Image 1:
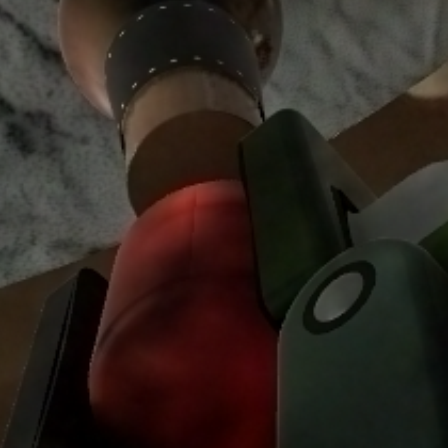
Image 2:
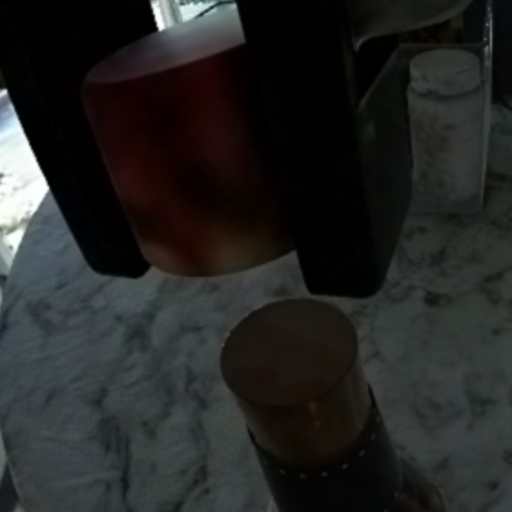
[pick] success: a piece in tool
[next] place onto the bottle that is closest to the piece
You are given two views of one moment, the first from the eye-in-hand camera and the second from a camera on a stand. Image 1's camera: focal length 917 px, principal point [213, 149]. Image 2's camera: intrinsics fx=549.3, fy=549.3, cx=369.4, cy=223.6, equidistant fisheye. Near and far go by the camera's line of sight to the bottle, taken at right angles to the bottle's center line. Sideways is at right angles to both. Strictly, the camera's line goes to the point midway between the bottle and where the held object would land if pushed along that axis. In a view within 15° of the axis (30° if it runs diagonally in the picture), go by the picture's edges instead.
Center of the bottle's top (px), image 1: [203, 182]
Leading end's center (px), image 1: [228, 282]
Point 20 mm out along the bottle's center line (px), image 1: [218, 254]
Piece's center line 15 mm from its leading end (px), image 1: [232, 367]
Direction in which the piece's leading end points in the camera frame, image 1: [-0.01, -0.41, 0.91]
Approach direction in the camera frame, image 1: [-0.10, -0.39, 0.91]
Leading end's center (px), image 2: [241, 206]
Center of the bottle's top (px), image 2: [287, 347]
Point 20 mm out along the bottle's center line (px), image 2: [252, 246]
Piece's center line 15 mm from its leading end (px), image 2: [202, 88]
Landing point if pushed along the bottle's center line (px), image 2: [288, 349]
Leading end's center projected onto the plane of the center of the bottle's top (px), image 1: [206, 181]
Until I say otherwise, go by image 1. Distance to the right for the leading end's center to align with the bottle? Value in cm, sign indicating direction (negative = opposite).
-0.05
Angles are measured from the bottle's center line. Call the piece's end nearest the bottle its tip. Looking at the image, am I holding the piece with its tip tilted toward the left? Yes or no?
No
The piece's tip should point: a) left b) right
a
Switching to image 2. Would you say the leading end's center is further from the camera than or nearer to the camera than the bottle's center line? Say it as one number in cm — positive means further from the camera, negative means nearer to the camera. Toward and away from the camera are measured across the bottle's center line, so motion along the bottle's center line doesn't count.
-0.04
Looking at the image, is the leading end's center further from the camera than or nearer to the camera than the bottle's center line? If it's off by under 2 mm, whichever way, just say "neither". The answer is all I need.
neither
